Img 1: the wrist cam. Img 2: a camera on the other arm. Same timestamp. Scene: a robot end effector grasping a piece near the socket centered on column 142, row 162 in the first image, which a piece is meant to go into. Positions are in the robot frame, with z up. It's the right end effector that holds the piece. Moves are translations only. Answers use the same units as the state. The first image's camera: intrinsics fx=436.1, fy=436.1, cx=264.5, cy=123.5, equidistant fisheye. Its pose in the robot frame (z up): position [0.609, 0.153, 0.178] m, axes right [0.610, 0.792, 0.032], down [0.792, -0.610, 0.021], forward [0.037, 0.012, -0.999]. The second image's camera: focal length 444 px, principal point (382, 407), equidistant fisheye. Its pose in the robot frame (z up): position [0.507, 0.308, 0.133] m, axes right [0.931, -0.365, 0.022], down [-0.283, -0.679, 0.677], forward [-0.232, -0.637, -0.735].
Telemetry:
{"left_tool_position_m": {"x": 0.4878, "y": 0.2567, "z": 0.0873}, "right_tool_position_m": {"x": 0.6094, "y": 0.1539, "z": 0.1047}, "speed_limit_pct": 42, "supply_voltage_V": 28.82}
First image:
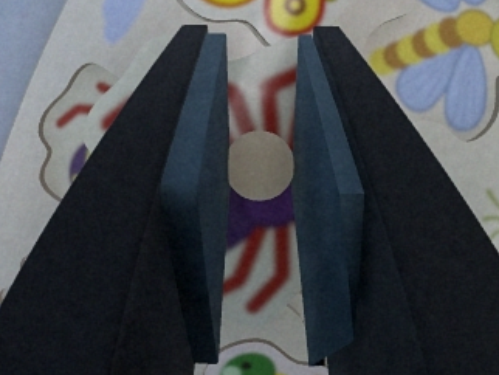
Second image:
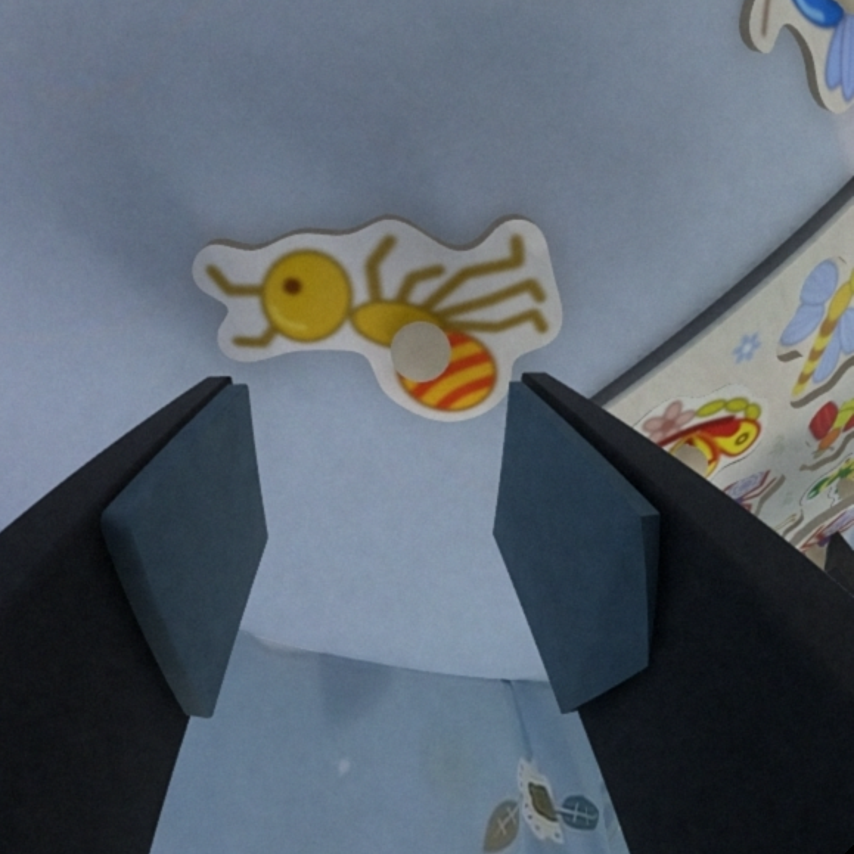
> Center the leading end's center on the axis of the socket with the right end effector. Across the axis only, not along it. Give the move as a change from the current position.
{"x": -0.0179, "y": -0.0242, "z": 0.0000}
